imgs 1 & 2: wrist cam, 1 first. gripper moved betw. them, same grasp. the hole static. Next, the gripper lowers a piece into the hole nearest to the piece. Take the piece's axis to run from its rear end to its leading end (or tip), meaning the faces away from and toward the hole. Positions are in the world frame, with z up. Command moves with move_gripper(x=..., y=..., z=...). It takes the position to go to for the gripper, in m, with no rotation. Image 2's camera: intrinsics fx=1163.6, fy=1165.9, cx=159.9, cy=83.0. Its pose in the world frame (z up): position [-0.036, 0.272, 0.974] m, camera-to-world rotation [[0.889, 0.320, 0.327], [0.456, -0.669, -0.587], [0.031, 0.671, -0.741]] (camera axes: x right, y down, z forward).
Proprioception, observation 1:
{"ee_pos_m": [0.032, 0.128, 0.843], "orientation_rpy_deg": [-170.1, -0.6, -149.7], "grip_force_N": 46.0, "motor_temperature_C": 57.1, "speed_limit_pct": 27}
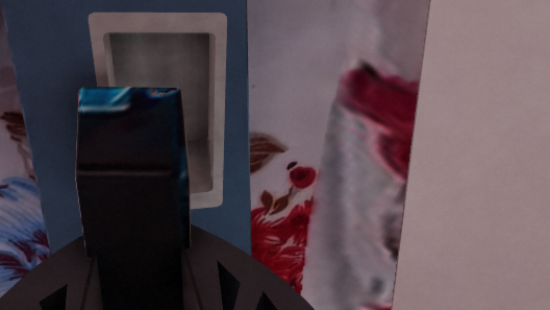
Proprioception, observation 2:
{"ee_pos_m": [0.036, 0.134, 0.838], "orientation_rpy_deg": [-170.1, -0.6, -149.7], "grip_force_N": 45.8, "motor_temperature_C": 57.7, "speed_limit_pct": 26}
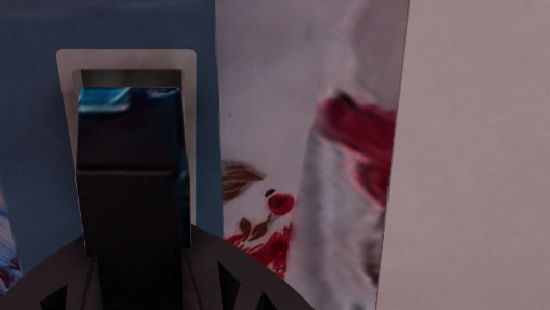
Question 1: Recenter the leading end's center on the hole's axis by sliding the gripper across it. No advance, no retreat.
move_gripper(x=0.037, y=0.132, z=0.838)
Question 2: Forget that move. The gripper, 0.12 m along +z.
move_gripper(x=0.036, y=0.134, z=0.958)
